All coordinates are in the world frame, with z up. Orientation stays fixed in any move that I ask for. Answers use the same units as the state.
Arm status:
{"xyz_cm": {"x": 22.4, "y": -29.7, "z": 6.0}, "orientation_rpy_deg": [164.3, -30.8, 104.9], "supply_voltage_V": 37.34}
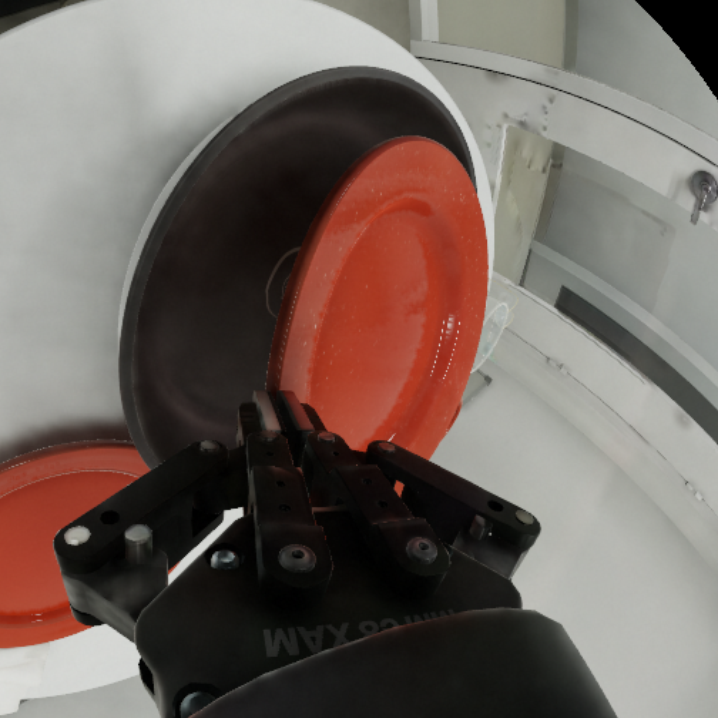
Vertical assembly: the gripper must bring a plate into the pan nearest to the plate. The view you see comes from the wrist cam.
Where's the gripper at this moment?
{"x": 22.4, "y": -29.7, "z": 6.0}

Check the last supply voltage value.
37.34 V
